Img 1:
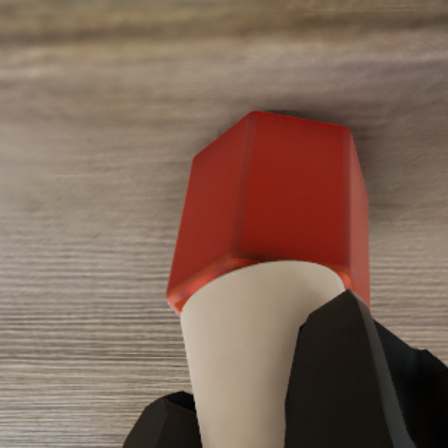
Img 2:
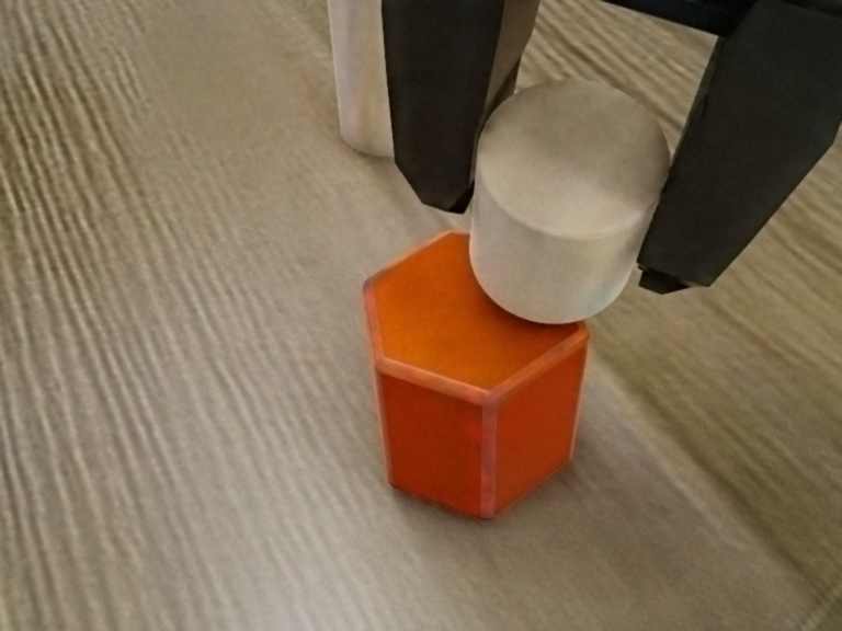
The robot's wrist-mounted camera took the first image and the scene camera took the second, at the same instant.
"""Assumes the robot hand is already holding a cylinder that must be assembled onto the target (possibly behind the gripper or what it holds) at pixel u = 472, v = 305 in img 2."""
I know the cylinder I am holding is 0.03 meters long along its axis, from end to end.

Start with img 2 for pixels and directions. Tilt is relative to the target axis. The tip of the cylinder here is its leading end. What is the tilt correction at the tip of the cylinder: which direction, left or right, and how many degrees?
Right, 3°
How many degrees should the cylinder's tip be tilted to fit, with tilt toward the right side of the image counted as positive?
3°
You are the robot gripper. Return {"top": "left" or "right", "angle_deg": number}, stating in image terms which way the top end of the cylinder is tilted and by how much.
{"top": "right", "angle_deg": 3}
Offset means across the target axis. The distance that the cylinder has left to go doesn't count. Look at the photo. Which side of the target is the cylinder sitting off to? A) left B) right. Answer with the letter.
B
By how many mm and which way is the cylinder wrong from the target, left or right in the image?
13 mm right
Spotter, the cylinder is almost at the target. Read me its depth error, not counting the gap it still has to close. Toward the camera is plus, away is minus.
-8 mm
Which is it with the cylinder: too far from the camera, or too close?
Too far from the camera, 8 mm.
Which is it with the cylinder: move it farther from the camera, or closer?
Move it closer to the camera, 8 mm.
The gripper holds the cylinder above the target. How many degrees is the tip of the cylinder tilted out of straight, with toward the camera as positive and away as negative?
-17°
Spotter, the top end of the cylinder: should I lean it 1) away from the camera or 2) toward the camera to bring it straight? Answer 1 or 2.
1
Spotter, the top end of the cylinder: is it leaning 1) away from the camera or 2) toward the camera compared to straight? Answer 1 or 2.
2
